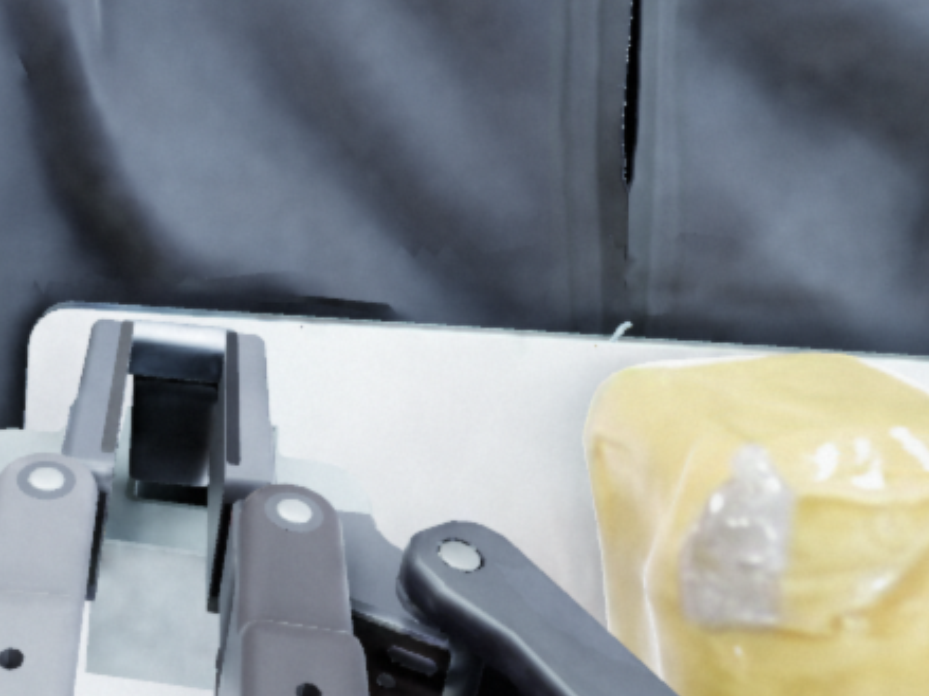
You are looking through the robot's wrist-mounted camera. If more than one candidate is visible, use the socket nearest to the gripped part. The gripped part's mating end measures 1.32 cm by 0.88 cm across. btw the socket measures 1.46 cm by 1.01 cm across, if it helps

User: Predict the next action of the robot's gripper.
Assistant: Tilt the gripped part's tail end 2.1° nearer to the camera, pivoting on its leading end. Turn it 3.4° clockwise, as seen from its tail end. Shift the gripped part 0.002 m to the right. Then slide it straight in.

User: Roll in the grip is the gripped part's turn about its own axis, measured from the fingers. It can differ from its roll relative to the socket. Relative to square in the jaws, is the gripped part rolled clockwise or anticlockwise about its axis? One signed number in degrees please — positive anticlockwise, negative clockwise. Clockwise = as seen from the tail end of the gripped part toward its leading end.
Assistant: -0.5

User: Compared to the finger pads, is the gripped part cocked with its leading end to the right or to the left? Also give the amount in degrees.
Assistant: 2.8° right
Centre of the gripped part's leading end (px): (169, 470)
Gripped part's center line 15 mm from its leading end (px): (175, 390)
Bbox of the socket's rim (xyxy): [132, 455, 228, 509]
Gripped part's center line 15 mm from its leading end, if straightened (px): (176, 392)
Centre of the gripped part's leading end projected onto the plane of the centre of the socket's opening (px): (168, 480)
